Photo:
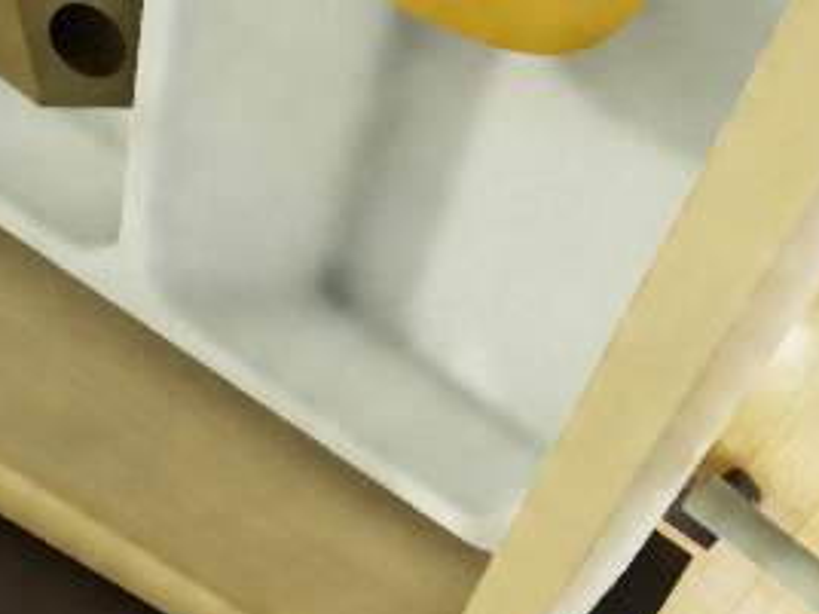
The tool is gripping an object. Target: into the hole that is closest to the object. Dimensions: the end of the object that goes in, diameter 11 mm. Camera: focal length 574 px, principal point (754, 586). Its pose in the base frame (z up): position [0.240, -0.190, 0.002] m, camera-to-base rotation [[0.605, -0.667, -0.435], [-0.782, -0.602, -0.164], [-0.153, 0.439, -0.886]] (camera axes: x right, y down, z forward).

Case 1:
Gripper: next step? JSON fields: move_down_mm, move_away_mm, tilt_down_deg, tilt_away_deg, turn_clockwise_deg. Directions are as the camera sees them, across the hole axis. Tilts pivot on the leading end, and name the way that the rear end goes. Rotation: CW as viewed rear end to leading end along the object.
{"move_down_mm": 4.5, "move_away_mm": -1.8, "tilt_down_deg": 0, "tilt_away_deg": 4, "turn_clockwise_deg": 0}

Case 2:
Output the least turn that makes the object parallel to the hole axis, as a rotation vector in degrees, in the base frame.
[3, 0, -2]

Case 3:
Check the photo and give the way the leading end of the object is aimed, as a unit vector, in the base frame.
[-0.03, 1.00, -0.06]

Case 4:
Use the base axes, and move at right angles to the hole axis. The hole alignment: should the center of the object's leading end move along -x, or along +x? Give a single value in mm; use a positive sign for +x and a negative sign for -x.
-3.4

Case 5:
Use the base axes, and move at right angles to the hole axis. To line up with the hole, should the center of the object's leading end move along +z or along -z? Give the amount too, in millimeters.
3.5 mm +z

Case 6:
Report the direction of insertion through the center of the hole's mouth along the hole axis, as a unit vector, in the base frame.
[0.00, 1.00, 0.00]

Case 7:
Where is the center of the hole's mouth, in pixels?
(89, 41)

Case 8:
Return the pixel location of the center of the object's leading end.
(694, 488)

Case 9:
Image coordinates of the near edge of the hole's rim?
(53, 14)

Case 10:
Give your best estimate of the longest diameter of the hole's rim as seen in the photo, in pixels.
86

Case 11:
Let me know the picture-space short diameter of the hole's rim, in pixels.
64

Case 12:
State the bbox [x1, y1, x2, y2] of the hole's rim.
[49, 3, 125, 77]

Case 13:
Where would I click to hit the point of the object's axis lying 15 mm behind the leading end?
(746, 529)

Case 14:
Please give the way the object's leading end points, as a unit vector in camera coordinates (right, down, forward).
[-0.79, -0.61, -0.10]

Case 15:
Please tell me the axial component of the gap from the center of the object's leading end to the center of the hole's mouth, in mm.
137.6

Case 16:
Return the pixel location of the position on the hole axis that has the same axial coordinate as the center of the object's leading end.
(682, 504)

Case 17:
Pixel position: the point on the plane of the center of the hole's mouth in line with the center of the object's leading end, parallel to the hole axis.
(112, 29)

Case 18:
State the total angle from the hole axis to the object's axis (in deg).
4
